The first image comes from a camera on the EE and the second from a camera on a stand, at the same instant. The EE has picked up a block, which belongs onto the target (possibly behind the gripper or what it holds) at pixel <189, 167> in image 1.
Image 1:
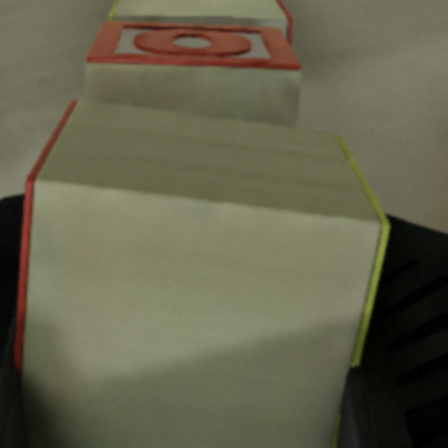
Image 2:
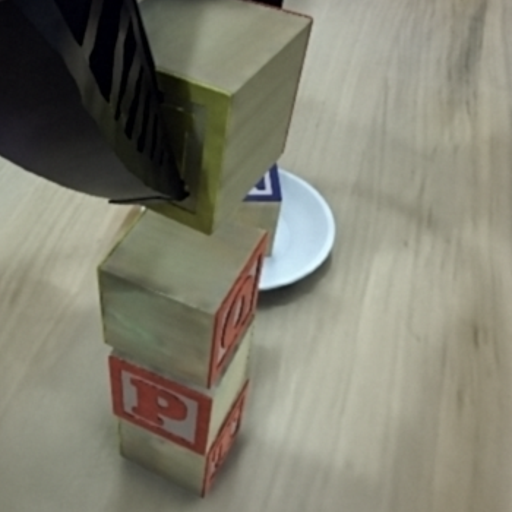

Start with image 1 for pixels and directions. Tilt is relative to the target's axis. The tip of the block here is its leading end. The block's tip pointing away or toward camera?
away
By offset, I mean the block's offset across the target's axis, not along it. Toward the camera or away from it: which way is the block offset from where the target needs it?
Away
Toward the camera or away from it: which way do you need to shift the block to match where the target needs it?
Toward
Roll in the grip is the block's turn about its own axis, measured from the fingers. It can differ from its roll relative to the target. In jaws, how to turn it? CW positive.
-7°
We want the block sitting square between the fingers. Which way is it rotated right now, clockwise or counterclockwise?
Right now it's rotated clockwise, by 7°.
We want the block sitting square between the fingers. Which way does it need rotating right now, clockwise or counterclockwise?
It needs rotating counterclockwise, by 7°.
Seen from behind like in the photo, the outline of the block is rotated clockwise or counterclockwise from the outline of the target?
clockwise
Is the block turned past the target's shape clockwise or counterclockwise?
clockwise
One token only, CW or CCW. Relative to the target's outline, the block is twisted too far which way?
CW
